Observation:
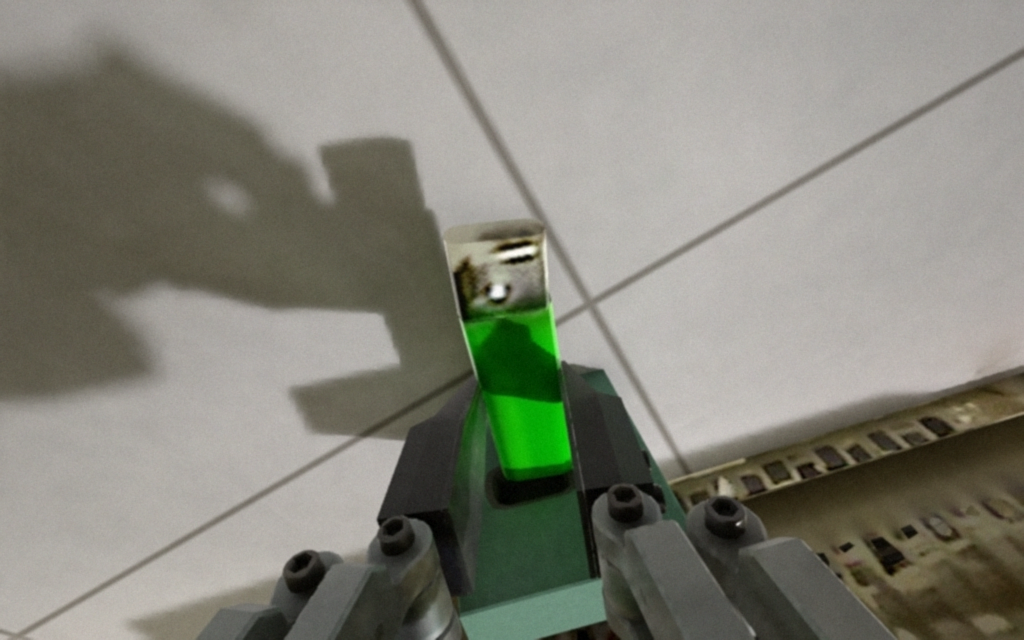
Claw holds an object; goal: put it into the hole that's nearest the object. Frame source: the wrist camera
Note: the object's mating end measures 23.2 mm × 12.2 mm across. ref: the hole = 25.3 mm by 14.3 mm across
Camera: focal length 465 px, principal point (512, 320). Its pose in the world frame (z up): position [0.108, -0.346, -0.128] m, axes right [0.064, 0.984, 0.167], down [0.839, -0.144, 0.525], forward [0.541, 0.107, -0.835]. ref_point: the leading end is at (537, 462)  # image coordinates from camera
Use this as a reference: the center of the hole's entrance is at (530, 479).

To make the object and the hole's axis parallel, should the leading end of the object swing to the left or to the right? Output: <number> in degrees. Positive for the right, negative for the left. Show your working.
Leading end at (537, 462)
50 mm back along its center line: (513, 337)
If it were straight, that would be at (516, 337)
The difference has a component of 2.6 px to the left
At about 3.8 px/mm, that's 2.6 / 3.8 = 0.7 mm
Its rear end leans asin(0.7 / 50) = 1° that way, so its leading end points to the right
=> -1

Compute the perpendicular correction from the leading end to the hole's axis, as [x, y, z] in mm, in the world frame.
[0.3, -3.4, 3.0]

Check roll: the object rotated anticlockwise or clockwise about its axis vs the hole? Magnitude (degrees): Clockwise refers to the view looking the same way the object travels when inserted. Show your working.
Across its leading end, its midline runs from (502, 467) to (573, 456)
Matched to the hole, that would run from (503, 471) to (572, 453)
So it's rolled about 7° clockwise
=> 7° clockwise

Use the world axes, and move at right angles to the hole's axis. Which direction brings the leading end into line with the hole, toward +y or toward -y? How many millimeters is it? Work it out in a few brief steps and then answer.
Move to the right ≈ -3.2 mm, along [-0.08, 0.99, 0.06]
Move further from the camera ≈ -3.2 mm, along [-0.01, 0.06, -1.00]
y: -3.2 × 0.99 + -3.2 × 0.06 = -3.4 mm
=> 3.4 mm -y

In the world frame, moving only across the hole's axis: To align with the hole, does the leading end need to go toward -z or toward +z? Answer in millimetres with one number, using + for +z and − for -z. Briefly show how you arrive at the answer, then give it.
Move to the right ≈ -3.2 mm, along [-0.08, 0.99, 0.06]
Move further from the camera ≈ -3.2 mm, along [-0.01, 0.06, -1.00]
z: -3.2 × 0.06 + -3.2 × -1.0 = 3.0 mm
=> 3.0

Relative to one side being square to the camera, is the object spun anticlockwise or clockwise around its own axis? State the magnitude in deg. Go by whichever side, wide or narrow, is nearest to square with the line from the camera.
3° clockwise

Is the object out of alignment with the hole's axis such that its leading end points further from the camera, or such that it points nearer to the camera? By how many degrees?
0°

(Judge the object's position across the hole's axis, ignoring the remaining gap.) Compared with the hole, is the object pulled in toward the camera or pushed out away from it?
Pushed out

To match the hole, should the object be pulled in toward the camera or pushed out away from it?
Pulled in
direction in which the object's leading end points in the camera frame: [0.16, 0.82, 0.54]
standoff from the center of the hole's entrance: 3.8 mm
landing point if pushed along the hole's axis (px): (539, 469)
